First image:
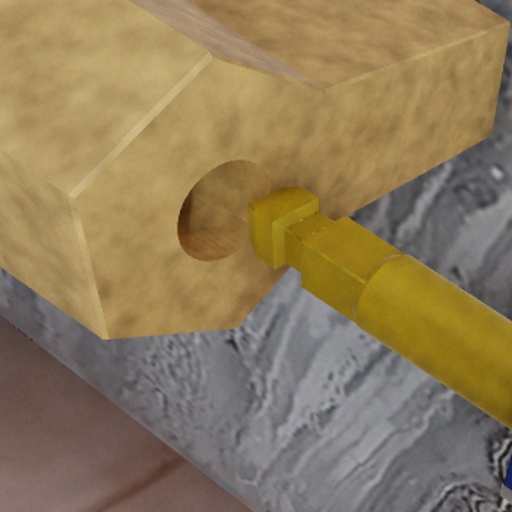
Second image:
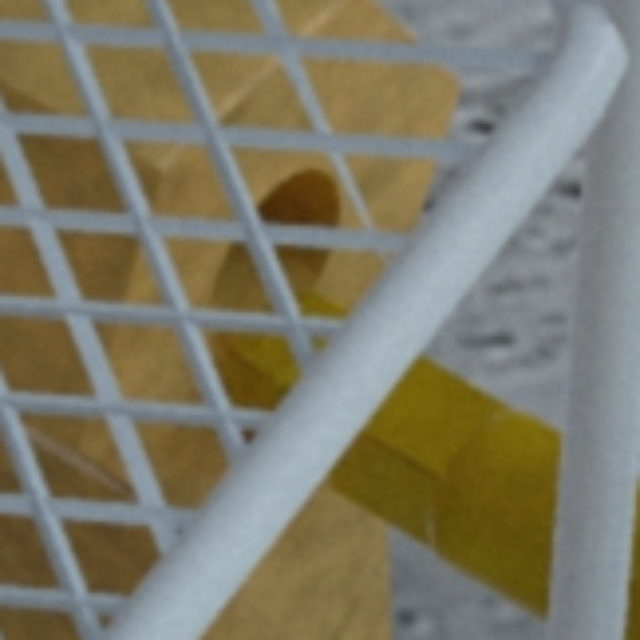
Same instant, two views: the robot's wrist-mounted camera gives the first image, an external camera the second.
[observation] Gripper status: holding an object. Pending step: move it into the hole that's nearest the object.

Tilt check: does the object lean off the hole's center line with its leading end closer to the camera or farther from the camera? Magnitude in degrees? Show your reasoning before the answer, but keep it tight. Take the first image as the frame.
If it were straight, the object would be seen about 55° from end-on
It's seen about 56° from end-on
Its rear end leans 56 - 55 = 1° farther from the camera, so its leading end points closer to the camera
So: Closer, 1°

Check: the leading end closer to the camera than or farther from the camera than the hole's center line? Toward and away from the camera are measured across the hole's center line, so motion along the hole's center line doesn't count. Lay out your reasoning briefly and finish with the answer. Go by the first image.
The first image: leading end at [264, 212], hole at [226, 211]
The second image: leading end at [251, 348], hole at [274, 264]
Let g be the gap along the axis, d the offset away from the first image's camera, and s the offset downward in the first image
s ≈ -2.7 mm
In the first image it looks 3.8 mm out along the axis: 0.8 g + 0.6 d + 0.01 s = 3.8
In the second image it looks 6.0 mm across the axis (down is positive): 1.0 d + 0.09 s = 6.0
Solving: g = 0.1 mm, d = 6.2 mm
So: Farther
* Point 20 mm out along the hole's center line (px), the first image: [346, 291]
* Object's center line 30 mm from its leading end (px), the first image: [439, 327]
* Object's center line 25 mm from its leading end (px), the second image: [530, 513]
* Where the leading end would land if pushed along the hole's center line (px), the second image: [250, 347]
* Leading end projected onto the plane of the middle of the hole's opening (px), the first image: [264, 212]

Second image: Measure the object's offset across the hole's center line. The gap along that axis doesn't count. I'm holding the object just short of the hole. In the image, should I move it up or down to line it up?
up

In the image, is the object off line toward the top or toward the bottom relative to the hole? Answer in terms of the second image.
Toward the bottom
